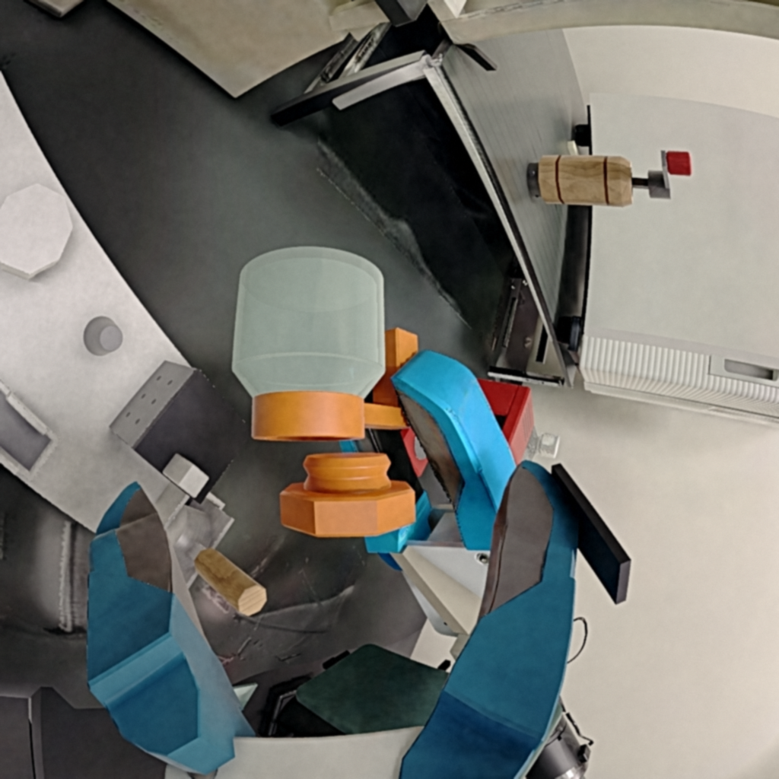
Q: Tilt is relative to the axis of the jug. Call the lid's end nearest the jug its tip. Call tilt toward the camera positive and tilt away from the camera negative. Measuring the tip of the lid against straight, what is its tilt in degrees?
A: +4°
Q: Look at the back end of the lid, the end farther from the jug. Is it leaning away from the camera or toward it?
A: Away
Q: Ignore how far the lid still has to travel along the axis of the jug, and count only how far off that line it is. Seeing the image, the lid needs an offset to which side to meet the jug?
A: The left
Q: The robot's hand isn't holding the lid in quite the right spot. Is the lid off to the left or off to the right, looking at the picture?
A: It's off to the right.
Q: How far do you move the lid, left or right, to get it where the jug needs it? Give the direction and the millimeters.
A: 13 mm left
